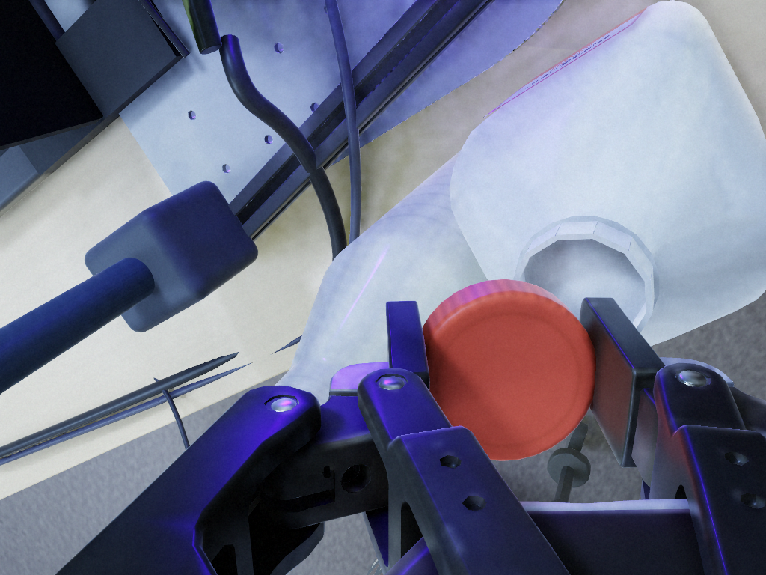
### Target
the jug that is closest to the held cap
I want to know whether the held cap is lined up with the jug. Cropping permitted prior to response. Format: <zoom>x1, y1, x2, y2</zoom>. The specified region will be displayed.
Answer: <zoom>336, 130, 766, 560</zoom>
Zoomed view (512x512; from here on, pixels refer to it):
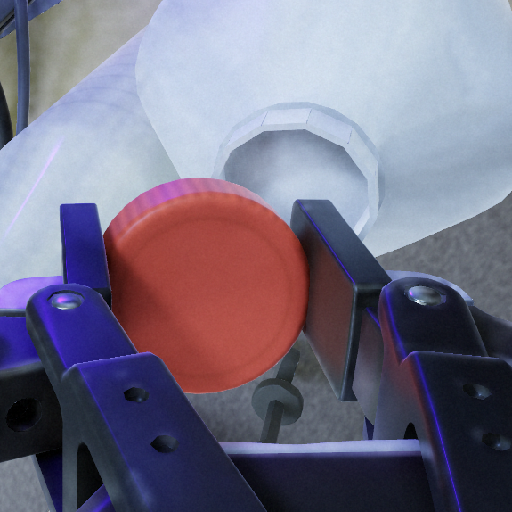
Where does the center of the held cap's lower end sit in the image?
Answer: [193, 273]
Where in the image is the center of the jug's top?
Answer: [289, 199]
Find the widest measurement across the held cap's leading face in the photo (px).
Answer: 204 px
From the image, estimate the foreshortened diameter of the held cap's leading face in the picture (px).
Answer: 187 px
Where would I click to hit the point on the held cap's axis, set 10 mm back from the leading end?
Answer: [202, 293]
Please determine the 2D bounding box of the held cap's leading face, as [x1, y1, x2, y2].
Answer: [92, 176, 293, 364]
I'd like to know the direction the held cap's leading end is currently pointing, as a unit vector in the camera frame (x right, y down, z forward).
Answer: [-0.01, -0.27, 0.96]
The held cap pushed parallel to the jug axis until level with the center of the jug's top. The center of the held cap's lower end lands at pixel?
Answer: [215, 225]
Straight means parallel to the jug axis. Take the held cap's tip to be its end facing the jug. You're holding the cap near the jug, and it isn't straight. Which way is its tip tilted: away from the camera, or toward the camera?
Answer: away
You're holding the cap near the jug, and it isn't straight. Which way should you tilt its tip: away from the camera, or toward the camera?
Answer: toward
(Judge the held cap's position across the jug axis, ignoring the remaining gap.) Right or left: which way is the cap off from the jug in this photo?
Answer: It's off to the left.
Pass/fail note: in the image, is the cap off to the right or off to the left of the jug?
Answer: Off to the left
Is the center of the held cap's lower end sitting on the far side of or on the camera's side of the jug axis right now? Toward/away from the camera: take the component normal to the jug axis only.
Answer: Far side
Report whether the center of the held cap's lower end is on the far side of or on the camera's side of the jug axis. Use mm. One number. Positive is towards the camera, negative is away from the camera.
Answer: -12.2
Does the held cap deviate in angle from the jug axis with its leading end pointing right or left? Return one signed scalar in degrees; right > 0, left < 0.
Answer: -19
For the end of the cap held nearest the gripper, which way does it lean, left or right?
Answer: right
